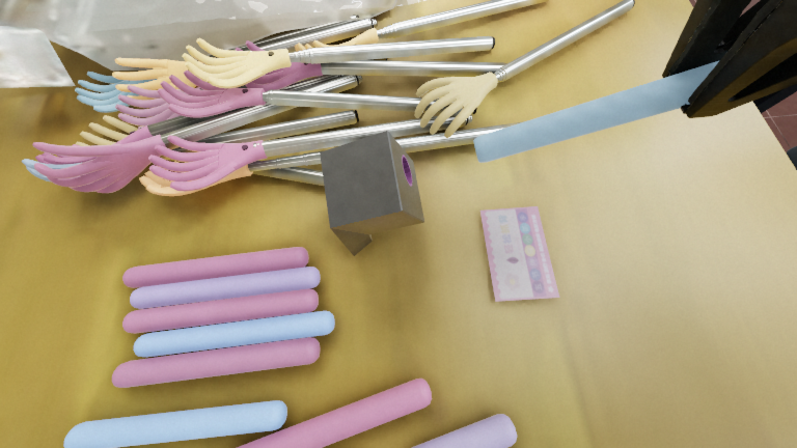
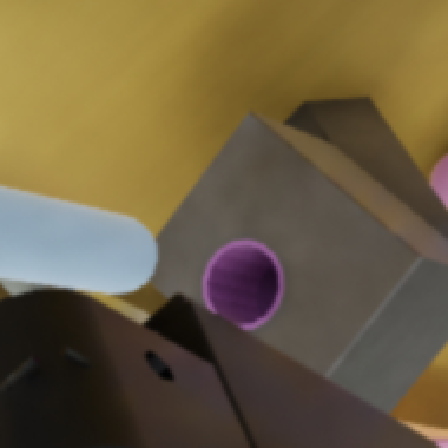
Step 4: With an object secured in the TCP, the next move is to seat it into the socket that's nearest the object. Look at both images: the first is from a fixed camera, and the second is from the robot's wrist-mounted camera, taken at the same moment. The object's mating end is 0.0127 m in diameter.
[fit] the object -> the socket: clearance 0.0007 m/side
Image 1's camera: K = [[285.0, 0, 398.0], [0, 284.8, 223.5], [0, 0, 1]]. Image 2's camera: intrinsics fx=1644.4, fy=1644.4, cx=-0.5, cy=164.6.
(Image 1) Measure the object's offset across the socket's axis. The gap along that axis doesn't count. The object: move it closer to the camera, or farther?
Closer
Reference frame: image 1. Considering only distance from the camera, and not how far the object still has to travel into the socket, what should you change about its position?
Move it closer to the camera
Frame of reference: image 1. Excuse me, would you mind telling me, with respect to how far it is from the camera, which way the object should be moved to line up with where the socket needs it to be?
Nearer the camera
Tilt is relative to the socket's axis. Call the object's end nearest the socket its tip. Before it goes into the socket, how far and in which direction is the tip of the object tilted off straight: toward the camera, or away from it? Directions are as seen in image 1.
3° away from the camera
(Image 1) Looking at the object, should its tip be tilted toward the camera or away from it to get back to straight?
toward
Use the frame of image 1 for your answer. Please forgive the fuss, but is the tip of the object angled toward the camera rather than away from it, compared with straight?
No
